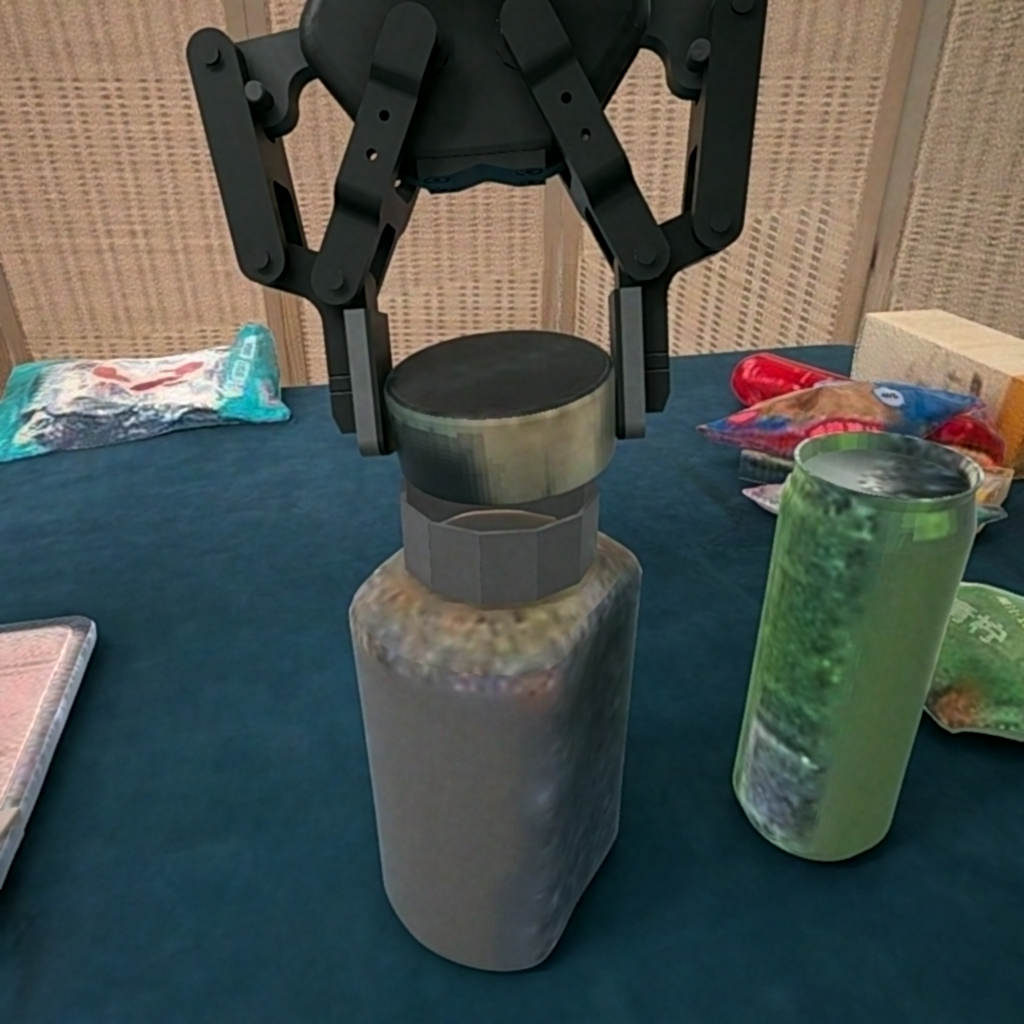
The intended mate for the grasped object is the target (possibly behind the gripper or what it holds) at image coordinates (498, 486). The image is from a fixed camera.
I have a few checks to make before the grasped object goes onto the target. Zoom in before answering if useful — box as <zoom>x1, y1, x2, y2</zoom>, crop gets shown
<zoom>300, 330, 670, 700</zoom>
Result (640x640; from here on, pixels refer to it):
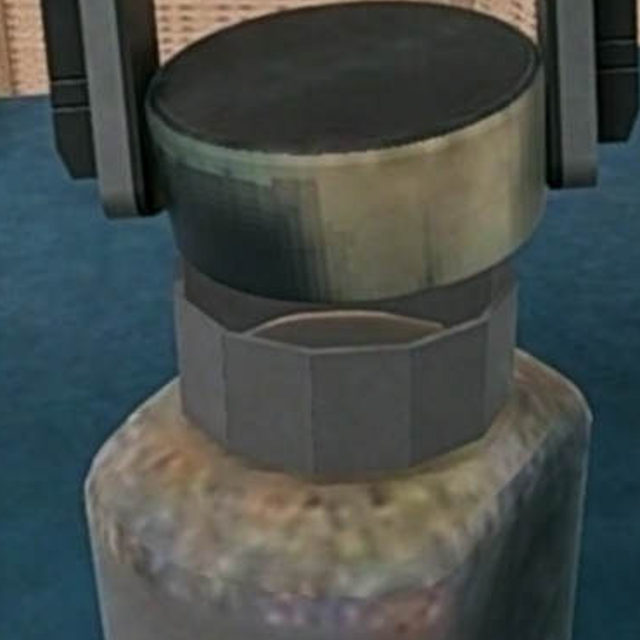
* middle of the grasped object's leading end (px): (358, 206)
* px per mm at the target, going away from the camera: 2.7
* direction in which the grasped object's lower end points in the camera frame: [0.09, 0.84, 0.53]
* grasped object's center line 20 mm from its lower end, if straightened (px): (357, 88)
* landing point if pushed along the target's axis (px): (358, 244)

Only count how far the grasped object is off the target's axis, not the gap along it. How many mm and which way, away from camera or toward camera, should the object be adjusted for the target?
9.8 mm toward the camera.

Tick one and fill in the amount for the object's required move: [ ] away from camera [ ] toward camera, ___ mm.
Toward camera, 9.8 mm

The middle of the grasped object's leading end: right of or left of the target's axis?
right

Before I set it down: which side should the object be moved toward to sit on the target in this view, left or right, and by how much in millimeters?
Left, 2.4 millimeters

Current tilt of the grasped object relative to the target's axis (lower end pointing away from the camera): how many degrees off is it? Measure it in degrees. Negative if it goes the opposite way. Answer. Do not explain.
5

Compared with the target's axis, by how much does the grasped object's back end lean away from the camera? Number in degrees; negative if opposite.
-5

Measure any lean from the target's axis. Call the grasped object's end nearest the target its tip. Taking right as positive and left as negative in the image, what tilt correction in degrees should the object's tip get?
-5°

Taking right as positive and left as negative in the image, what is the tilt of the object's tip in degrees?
5°
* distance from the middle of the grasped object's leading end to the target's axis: 0.0101 m
